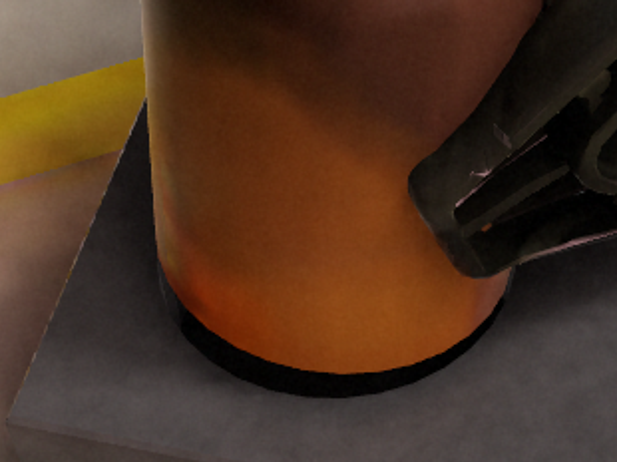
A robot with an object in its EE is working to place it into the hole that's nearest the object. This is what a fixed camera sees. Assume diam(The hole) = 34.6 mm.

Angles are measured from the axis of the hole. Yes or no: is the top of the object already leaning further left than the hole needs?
no

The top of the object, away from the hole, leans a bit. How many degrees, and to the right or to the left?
6° to the right

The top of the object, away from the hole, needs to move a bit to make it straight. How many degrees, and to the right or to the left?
6° to the left

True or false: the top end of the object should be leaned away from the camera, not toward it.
False

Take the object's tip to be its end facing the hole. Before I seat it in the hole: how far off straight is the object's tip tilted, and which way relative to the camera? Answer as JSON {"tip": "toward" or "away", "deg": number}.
{"tip": "toward", "deg": 2}
